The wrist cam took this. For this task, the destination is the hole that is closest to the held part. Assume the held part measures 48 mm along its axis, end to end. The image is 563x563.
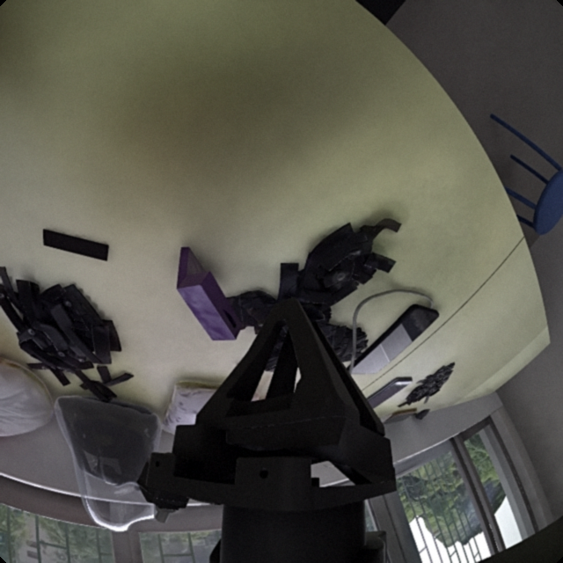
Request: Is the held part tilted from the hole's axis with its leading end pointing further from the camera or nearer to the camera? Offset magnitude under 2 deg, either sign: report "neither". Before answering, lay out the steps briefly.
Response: Leading end at [252, 317]
30 mm back along its center line: [292, 314]
If it were straight, that would be at [296, 313]
The difference has a component of 3.3 px nearer to the camera
At about 0.61 px/mm, that's 3.3 / 0.61 = 5.4 mm
Its back end leans asin(5.4 / 30) = 10° that way, so its leading end points further from the camera
Final answer: Further
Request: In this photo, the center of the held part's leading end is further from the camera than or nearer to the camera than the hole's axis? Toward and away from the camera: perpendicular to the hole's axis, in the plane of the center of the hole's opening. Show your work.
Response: Leading end at [252, 317], hole at [229, 317]
Gap along the axis ≈ 13.5 mm
Pushed straight in, it lands at [235, 319]
Its miss has a component of 5.1 px further from the camera
Scale that way ≈ 0.85 px/mm
Offset = 5.1 / 0.85 = 6.0 mm
Final answer: Further
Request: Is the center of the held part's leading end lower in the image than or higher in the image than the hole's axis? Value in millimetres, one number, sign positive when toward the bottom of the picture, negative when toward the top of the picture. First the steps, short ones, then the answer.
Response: Leading end at [252, 317], hole at [229, 317]
Gap along the axis ≈ 13.5 mm
Pushed straight in, it lands at [235, 319]
Its miss has a component of 1.8 px toward the bottom of the picture
Scale that way ≈ 1.53 px/mm
Offset = 1.8 / 1.53 = 1.2 mm
Final answer: 1.2
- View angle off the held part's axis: 50 deg
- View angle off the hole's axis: 55 deg
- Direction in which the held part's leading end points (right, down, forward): [-0.83, 0.14, 0.55]
